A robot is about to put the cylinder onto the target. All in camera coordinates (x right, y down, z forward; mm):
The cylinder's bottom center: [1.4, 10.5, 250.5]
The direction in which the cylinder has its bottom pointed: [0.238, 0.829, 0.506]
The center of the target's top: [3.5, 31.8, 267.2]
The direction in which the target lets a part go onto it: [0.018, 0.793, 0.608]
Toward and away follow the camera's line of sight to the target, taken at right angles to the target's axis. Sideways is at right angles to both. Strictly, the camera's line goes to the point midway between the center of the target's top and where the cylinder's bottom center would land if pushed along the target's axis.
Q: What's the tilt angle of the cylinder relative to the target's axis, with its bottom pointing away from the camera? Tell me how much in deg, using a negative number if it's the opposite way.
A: -6

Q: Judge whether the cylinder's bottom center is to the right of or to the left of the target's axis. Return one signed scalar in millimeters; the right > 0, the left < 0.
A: -1.6

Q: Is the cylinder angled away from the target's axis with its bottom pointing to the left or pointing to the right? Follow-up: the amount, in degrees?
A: 13° right
